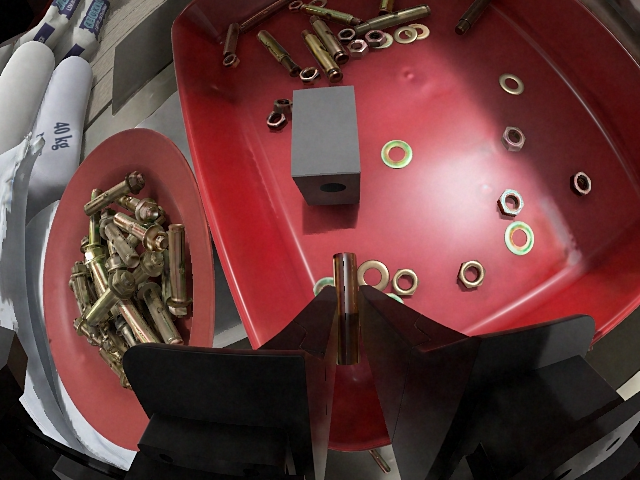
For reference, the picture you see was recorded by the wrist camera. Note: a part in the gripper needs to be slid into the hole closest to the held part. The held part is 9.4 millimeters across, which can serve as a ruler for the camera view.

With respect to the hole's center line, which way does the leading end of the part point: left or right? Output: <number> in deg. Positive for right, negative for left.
-1

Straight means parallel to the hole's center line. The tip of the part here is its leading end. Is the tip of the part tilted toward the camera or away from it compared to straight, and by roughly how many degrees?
Away from the camera, 7°

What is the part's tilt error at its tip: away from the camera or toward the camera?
The tip is off by 7° away from the camera.
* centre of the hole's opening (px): (332, 187)
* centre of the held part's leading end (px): (344, 255)
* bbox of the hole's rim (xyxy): [319, 183, 346, 192]
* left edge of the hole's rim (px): (319, 188)
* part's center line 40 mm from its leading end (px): (348, 357)
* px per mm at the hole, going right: 2.4
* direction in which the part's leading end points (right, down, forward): [-0.02, -0.96, 0.28]
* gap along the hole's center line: 28.4 mm
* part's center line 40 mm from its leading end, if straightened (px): (346, 355)
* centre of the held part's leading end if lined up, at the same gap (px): (334, 255)
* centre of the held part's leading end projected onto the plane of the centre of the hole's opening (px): (342, 187)
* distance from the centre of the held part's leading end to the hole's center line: 4.0 mm
